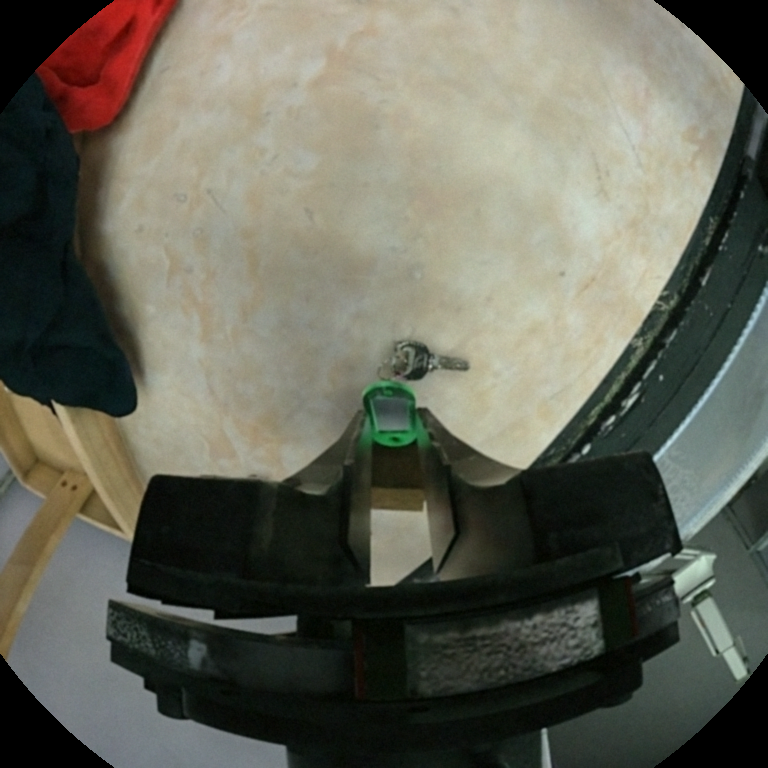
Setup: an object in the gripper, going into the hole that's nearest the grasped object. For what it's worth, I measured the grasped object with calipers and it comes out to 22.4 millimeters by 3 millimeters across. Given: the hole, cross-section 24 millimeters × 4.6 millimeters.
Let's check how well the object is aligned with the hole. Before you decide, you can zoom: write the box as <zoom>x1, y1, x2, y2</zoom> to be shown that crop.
<zoom>320, 330, 480, 490</zoom>
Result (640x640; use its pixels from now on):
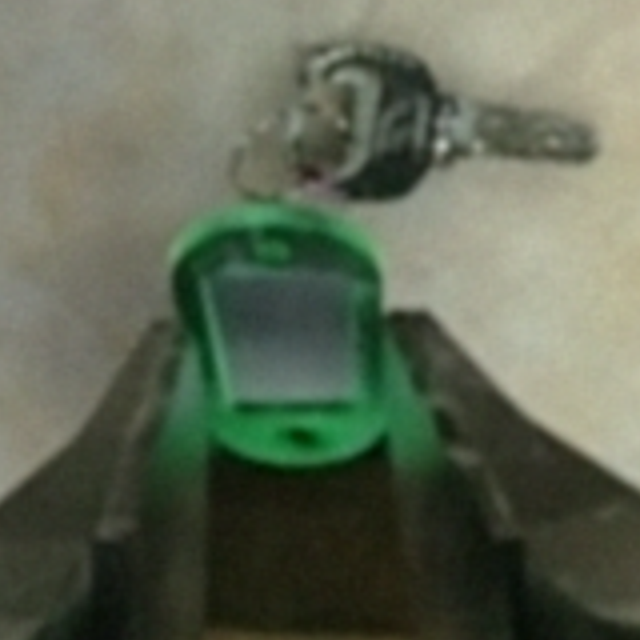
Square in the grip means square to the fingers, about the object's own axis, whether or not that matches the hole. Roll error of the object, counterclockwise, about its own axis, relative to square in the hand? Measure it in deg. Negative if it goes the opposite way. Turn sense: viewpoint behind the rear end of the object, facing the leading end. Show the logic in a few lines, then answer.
Across its leading end, its midline runs from (260, 456) to (342, 455)
Square in the fingers, that would run from (260, 459) to (342, 452)
So it's rolled about 5° clockwise
Final answer: -5
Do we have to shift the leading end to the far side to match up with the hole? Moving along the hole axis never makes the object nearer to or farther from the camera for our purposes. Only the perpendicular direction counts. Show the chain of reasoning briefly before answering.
Leading end at (301, 455), hole at (300, 441)
Gap along the axis ≈ 11.7 mm
Pushed straight in, it lands at (305, 497)
Its miss has a component of 55.9 px to the near side
Scale that way ≈ 6.42 px/mm
Offset = 55.9 / 6.42 = 8.7 mm
Final answer: Yes
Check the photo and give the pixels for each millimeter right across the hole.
7.2
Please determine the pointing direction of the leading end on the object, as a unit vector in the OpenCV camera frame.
[0.10, 0.63, 0.77]
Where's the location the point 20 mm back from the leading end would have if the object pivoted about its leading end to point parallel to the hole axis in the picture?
(295, 371)
